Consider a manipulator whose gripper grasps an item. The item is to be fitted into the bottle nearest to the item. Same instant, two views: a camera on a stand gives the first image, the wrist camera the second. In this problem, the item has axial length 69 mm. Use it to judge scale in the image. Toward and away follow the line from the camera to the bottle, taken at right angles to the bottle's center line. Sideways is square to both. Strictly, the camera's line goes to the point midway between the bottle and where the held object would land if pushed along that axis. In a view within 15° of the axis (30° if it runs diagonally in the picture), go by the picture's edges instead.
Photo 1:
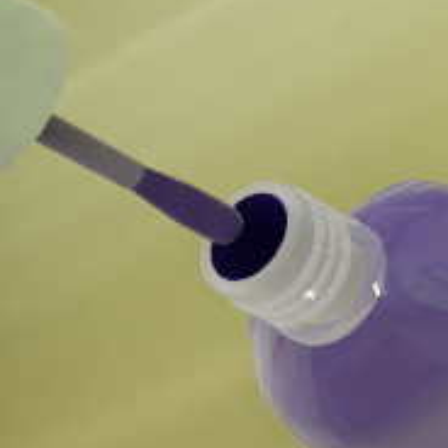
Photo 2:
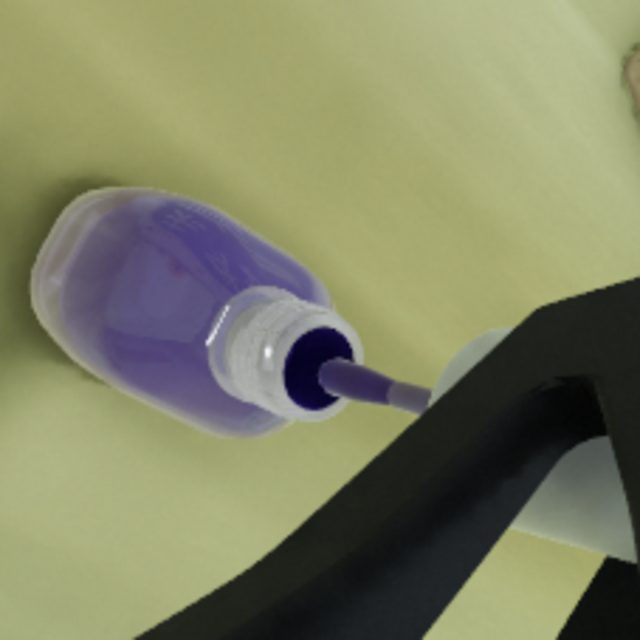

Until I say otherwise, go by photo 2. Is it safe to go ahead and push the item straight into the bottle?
No. Swing the item's rear end 3° toward the bottom of the picture and 3° away from the viewer, pivoting on its leading end. Then slide it straight in.
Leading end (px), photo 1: (232, 229)
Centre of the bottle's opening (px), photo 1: (247, 235)
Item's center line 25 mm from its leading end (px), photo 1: (21, 114)
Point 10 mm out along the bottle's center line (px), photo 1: (176, 195)
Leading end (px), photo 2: (329, 374)
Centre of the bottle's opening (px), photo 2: (320, 369)
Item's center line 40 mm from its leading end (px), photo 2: (599, 449)
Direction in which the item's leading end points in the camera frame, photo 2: [-0.68, 0.00, 0.73]
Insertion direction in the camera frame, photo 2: [-0.69, -0.07, 0.72]
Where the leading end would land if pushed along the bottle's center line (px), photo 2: (318, 369)
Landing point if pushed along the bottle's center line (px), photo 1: (246, 237)
